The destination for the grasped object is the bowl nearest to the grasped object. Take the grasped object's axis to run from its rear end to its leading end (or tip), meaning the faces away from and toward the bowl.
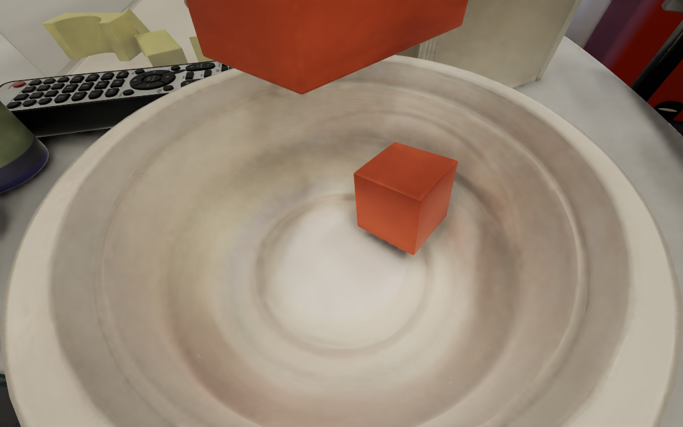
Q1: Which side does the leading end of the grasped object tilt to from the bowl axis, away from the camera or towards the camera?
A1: Towards
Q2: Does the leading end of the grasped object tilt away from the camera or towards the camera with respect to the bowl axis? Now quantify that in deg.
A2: 4 degrees towards
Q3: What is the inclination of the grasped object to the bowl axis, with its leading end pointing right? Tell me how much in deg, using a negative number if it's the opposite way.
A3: -1
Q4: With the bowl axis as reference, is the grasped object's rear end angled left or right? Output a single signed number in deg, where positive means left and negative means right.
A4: -1
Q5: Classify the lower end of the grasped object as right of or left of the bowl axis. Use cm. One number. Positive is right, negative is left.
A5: 0.33
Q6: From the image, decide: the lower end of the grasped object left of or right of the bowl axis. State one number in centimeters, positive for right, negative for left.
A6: 0.33
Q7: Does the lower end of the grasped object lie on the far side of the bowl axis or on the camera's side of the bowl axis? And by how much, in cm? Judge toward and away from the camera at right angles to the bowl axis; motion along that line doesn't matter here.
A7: 0.98 cm to the far side
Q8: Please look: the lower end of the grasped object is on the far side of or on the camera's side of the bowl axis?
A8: Far side
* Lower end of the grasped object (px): x=350, y=39
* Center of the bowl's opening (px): x=338, y=159
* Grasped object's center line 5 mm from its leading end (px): x=350, y=14
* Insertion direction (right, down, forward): [0.01, 0.65, 0.76]
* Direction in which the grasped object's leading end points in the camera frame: [0.00, 0.70, 0.71]
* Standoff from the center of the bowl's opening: 2.77 cm
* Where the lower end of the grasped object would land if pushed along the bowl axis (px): x=349, y=139
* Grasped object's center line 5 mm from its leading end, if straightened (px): x=350, y=14
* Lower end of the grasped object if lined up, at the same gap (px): x=335, y=57
